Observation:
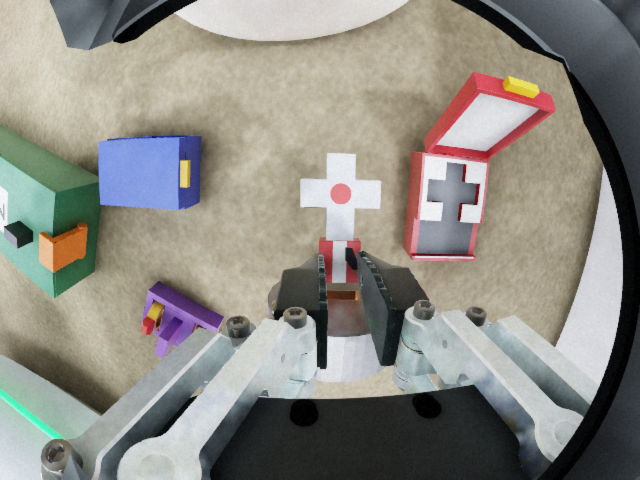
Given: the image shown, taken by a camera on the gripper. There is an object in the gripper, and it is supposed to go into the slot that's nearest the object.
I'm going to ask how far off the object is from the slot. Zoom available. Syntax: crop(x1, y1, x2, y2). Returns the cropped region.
crop(230, 130, 450, 350)
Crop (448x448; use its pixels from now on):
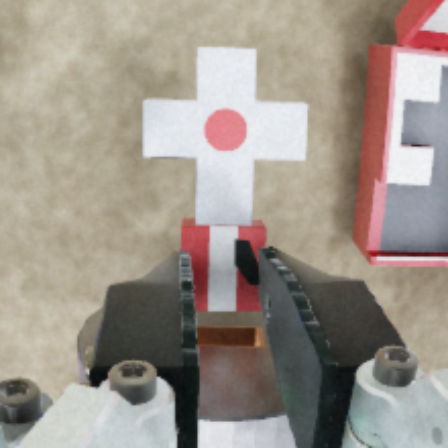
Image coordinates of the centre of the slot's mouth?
(217, 335)
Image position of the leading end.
(220, 304)
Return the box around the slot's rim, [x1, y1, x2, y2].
[176, 325, 260, 346]
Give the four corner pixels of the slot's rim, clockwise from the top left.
(177, 325), (256, 328), (260, 346), (176, 344)
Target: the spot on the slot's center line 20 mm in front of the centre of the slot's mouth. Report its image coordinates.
(222, 254)
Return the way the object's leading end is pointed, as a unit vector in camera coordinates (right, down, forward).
[-0.01, 0.97, 0.24]
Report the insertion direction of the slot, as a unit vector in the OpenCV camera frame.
[-0.03, 0.95, 0.30]
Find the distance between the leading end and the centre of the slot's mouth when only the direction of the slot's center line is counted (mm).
8 mm
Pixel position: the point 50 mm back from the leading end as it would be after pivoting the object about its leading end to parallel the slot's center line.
(231, 77)
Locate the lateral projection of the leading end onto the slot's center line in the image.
(219, 304)
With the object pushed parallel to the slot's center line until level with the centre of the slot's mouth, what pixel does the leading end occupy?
(219, 336)
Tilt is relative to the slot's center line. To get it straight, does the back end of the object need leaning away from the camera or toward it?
Toward the camera
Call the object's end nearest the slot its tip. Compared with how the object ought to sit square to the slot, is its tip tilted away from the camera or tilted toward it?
Toward it
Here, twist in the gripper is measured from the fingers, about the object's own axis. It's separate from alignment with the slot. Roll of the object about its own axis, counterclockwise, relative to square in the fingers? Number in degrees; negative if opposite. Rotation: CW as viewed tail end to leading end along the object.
-0.7
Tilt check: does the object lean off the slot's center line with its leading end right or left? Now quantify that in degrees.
Right, 1.2 degrees
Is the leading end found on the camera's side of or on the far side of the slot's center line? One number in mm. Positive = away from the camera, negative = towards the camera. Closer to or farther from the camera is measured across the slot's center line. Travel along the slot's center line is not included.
0
